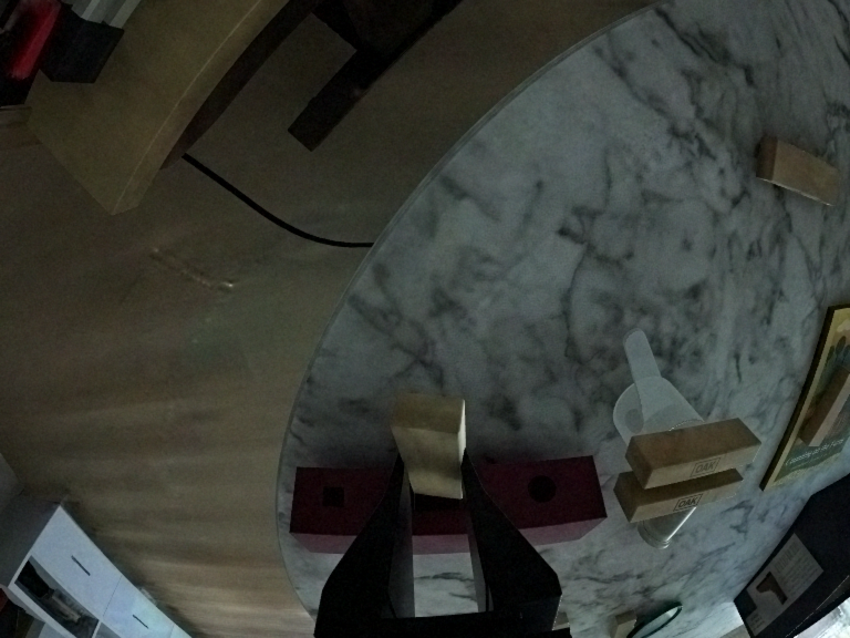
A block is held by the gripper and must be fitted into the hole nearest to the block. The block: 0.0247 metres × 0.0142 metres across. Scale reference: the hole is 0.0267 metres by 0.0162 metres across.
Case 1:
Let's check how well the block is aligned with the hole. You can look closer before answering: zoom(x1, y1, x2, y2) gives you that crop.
zoom(340, 360, 520, 540)
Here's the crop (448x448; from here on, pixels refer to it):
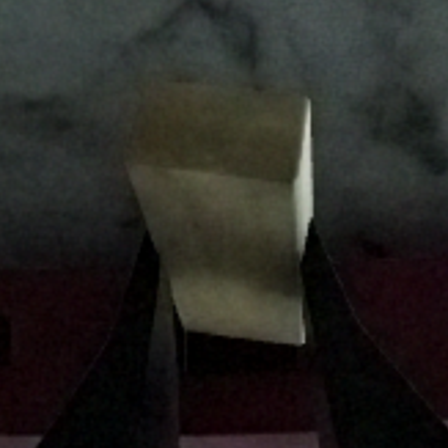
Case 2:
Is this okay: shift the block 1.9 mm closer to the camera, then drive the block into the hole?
Not yet. Tilt the block's back end 5° right, pivoting on its leading end. Turn it 12° counterclockwise, as seen from its back end. Then make that move, and slide it straight in.
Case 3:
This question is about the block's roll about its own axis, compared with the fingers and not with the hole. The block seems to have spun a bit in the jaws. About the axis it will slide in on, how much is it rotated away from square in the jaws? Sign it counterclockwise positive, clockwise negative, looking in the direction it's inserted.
-13°
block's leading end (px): [248, 307]
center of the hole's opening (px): [246, 338]
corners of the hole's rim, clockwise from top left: [183, 305], [306, 301], [311, 370], [185, 375]
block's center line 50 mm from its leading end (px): [230, 204]
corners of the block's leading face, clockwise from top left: [195, 268], [313, 282], [304, 347], [182, 331]
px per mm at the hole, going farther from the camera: 4.3
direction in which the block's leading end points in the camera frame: [0.09, 0.67, 0.73]
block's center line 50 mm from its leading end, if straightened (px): [260, 196]
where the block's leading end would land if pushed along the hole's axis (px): [246, 329]
